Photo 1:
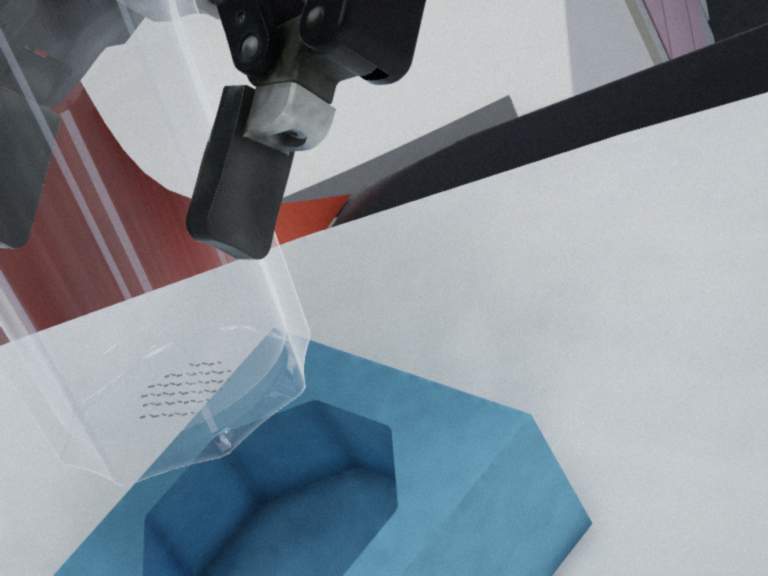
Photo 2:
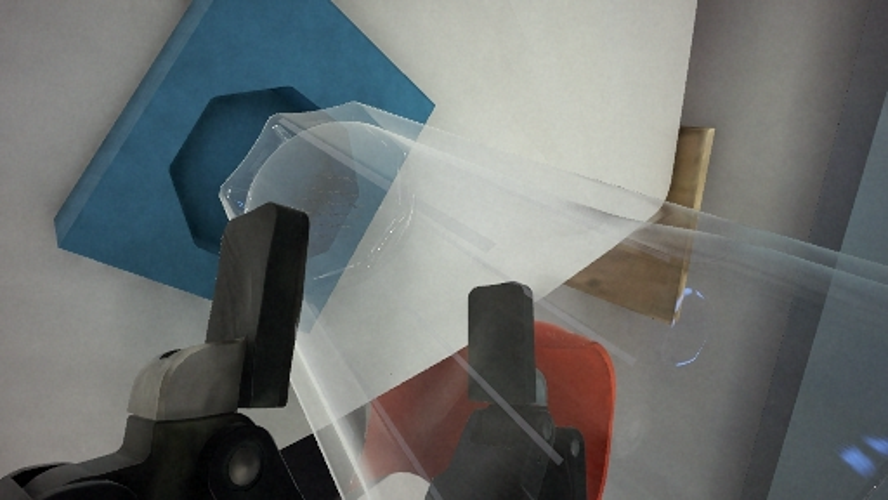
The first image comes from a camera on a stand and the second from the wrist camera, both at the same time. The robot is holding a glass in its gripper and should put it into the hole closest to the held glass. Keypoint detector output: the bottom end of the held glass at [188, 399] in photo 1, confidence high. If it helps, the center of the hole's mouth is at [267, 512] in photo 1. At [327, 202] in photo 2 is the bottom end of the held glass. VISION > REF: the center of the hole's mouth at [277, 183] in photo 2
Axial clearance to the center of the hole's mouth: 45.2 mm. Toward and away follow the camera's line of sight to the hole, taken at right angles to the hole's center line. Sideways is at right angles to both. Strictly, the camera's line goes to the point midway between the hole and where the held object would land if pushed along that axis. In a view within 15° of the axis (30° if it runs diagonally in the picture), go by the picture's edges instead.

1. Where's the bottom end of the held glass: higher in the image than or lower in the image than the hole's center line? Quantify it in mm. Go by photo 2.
0 mm

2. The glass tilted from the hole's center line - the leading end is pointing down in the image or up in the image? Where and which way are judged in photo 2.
Up

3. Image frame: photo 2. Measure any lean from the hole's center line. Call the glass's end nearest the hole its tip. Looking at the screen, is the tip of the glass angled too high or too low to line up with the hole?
Too high

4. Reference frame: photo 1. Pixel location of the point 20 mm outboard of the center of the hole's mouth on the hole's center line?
[233, 463]

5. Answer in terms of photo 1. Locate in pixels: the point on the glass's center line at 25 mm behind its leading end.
[148, 318]

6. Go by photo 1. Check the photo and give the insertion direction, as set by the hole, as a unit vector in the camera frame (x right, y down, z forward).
[0.41, 0.69, 0.60]

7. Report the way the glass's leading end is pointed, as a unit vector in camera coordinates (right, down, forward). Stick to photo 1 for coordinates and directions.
[0.34, 0.82, 0.46]

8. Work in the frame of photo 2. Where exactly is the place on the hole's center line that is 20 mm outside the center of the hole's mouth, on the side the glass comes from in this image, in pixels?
[297, 191]

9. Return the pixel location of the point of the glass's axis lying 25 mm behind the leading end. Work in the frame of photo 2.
[361, 233]

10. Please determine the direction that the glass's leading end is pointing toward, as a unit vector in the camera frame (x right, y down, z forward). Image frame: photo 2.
[-0.59, -0.45, 0.67]

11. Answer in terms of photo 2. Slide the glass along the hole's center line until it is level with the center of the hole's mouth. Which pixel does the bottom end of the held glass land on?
[276, 182]

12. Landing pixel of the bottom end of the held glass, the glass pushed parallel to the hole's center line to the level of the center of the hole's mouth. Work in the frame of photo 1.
[267, 513]
